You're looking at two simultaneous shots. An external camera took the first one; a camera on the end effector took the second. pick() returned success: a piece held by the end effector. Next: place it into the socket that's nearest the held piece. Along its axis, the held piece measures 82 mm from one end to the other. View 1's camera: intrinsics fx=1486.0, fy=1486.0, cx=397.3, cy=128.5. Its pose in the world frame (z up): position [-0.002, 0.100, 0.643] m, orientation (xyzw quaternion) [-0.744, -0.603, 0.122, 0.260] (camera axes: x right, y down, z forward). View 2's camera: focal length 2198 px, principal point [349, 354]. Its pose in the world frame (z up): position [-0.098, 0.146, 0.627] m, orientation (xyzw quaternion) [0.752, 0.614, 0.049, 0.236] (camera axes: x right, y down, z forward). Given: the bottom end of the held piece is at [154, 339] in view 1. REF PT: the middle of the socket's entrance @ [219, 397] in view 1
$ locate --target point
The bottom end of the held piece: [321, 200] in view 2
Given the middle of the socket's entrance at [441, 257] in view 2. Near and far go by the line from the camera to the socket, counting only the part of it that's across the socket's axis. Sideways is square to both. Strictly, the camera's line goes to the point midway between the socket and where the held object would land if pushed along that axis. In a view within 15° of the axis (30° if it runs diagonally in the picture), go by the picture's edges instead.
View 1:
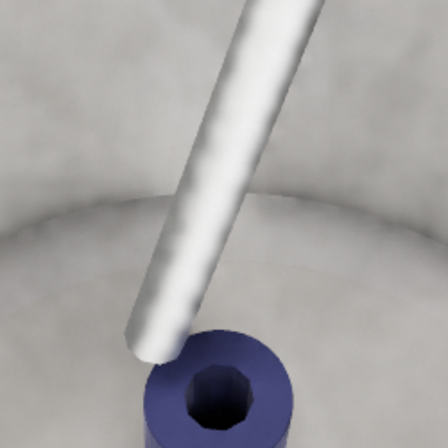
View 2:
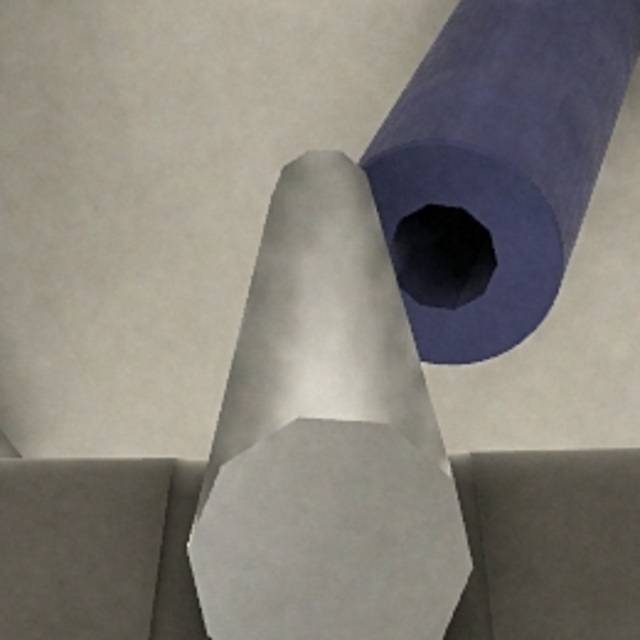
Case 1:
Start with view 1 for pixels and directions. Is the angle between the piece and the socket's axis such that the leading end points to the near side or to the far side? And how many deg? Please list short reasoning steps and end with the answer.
Leading end at [154, 339]
30 mm back along its center line: [244, 108]
If it were straight, that would be at [152, 178]
The difference has a component of 85.2 px to the far side
At about 10.71 px/mm, that's 85.2 / 10.71 = 8.0 mm
Its tail end leans asin(8.0 / 30) = 15° that way, so its leading end points to the near side
Answer: Near side, 15°

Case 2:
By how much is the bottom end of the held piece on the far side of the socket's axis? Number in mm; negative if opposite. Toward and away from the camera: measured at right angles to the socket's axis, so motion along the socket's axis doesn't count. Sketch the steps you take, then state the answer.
View 1: leading end at [154, 339], socket at [219, 397]
View 2: leading end at [321, 200], socket at [441, 257]
Let g be the gap along the axis, d the offset away from view 1's camera, and s the offset to the right in view 1
s ≈ -6.3 mm
In view 1 it looks 5.0 mm out along the axis: 0.38 g + 0.92 d + 0.05 s = 5.0
In view 2 it looks 0.0 mm out along the axis: 0.41 g - 0.82 d - 0.39 s = 0.0
Solving: g = 3.0 mm, d = 4.5 mm
Answer: +4.5

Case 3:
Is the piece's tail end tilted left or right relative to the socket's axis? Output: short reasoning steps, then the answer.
Leading end at [154, 339]
30 mm back along its center line: [244, 108]
If it were straight, that would be at [152, 178]
The difference has a component of 89.6 px right
At about 12.71 px/mm, that's 89.6 / 12.71 = 7.0 mm
Its tail end leans asin(7.0 / 30) = 13° that way, so its leading end points left
Answer: Right
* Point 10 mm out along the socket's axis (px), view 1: [222, 354]
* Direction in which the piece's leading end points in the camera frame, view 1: [-0.34, 0.71, 0.61]
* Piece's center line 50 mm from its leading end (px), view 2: [326, 328]
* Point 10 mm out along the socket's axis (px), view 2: [409, 326]
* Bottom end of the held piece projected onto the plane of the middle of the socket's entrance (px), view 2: [333, 181]
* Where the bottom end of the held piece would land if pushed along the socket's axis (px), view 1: [154, 352]

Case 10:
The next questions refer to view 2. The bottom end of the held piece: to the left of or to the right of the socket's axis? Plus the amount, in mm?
Left, 7.6 mm

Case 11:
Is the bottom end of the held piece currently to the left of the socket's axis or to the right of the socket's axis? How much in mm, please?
Left, 7.6 mm

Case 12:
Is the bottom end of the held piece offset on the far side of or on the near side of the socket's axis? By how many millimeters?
Near side, 0.9 mm

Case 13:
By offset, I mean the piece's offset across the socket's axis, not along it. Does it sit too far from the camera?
No.
